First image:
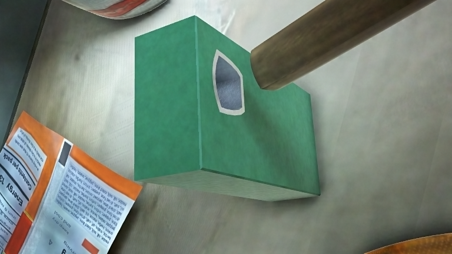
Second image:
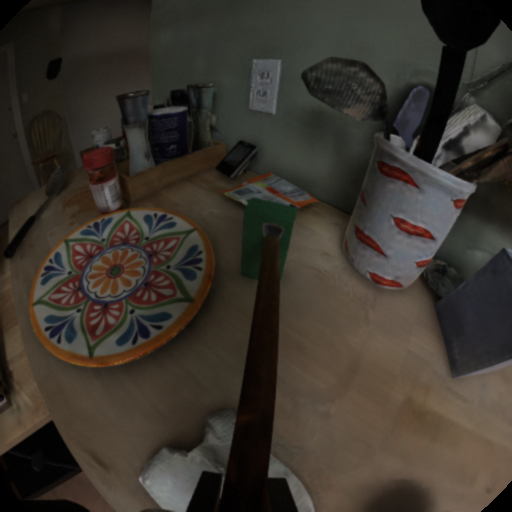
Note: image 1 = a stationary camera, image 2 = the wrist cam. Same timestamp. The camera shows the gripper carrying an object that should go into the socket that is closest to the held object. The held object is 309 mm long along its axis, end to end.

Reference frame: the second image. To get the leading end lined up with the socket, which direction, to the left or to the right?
left
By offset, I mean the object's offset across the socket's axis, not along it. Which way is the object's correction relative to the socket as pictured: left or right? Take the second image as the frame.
Left
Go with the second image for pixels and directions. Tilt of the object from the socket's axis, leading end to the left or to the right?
left
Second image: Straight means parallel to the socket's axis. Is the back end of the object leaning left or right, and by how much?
Right, 8°
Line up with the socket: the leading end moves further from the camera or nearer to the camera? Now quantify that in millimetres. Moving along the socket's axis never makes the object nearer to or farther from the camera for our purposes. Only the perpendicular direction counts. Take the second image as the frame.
nearer, 1.8 mm
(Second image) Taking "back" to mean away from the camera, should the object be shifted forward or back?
forward
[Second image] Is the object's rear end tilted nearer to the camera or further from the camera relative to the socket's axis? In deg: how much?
nearer, 13°
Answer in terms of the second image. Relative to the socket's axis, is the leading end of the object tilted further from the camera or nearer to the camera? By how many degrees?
further, 13°
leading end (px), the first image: [263, 73]
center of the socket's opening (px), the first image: [228, 85]
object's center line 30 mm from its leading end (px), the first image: [341, 26]
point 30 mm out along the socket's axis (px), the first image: [313, 63]
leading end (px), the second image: [271, 241]
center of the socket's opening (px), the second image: [272, 231]
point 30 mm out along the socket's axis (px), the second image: [264, 250]
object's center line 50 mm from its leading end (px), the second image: [269, 271]
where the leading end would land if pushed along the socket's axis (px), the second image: [274, 233]
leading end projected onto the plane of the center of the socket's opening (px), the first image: [232, 81]
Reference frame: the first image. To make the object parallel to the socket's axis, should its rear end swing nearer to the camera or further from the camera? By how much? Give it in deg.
further, 6°
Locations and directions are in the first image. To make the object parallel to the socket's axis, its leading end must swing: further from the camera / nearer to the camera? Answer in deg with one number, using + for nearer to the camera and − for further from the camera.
6
